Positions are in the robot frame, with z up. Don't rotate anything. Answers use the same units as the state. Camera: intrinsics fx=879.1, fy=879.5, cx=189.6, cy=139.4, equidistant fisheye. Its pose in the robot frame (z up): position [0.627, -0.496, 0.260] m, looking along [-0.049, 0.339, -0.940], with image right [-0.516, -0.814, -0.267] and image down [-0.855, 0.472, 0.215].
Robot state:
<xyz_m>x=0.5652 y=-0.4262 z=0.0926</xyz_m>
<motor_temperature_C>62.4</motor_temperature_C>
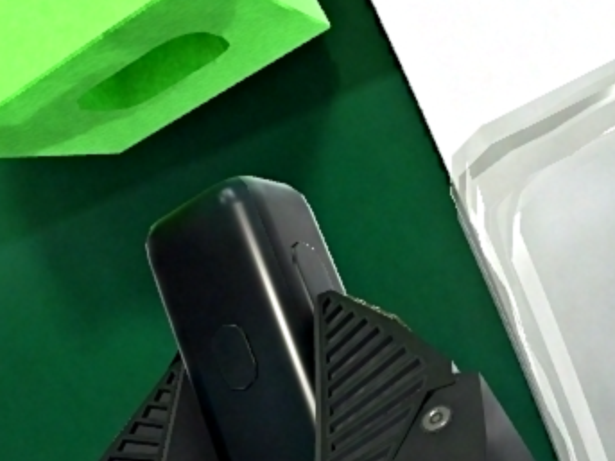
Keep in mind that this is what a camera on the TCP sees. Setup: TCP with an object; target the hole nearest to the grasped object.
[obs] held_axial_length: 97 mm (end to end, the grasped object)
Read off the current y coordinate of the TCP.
-0.4262

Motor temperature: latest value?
62.4 C

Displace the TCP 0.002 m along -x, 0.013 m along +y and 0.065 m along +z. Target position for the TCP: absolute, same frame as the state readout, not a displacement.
x=0.5632 y=-0.4132 z=0.1576
